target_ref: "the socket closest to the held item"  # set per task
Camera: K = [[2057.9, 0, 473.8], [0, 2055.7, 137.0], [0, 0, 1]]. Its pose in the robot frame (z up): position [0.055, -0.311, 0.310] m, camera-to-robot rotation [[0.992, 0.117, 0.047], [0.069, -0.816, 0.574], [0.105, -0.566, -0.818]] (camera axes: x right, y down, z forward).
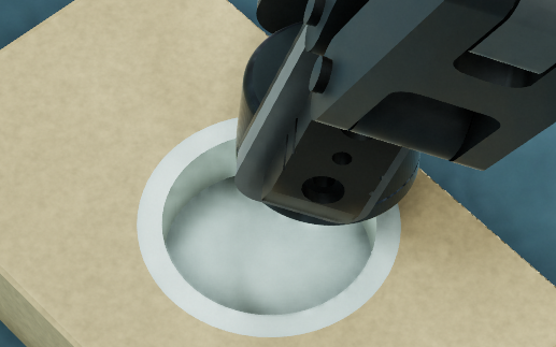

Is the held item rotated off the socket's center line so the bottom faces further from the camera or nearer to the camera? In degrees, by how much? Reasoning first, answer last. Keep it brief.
If it were straight, the held item would be seen about 34° from end-on
It's seen about 40° from end-on
Its back end leans 40 - 34 = 6° further from the camera, so its bottom points nearer to the camera
Answer: 6° nearer

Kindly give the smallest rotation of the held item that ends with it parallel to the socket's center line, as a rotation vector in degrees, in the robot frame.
[6, 0, 0]

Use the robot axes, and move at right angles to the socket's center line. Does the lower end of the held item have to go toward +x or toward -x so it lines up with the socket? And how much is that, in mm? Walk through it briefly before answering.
Move to the right ≈ -8.8 mm, along [1.00, 0.06, 0.00]
Move further from the camera ≈ -12.0 mm, along [-0.06, 1.00, 0.00]
x: -8.8 × 1.0 + -12.0 × -0.06 = -8.1 mm
Answer: 8.1 mm -x

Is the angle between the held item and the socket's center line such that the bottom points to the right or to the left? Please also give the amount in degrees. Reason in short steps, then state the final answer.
Bottom at (327, 155)
10 mm back along its center line: (331, 116)
If it were straight, that would be at (330, 121)
The difference has a component of 0.2 px to the right
At about 6.14 px/mm, that's 0.2 / 6.14 = 0.0 mm
Its back end leans asin(0.0 / 10) = 0° that way
Answer: 0°

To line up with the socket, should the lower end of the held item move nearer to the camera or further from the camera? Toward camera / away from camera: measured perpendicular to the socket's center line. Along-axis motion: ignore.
nearer

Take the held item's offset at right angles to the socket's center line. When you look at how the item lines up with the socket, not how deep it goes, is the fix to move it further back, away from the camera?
No

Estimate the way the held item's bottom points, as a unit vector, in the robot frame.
[0.00, -0.11, -0.99]

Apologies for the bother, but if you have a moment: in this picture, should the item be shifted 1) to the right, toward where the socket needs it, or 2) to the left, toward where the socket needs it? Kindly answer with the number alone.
2
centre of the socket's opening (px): (269, 222)
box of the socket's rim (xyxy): [162, 134, 376, 315]
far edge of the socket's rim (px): (276, 134)
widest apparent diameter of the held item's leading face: 184 px
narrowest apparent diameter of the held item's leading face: 139 px
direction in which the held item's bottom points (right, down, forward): [-0.11, 0.65, 0.75]
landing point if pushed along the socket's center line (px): (326, 165)
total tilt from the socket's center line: 6°
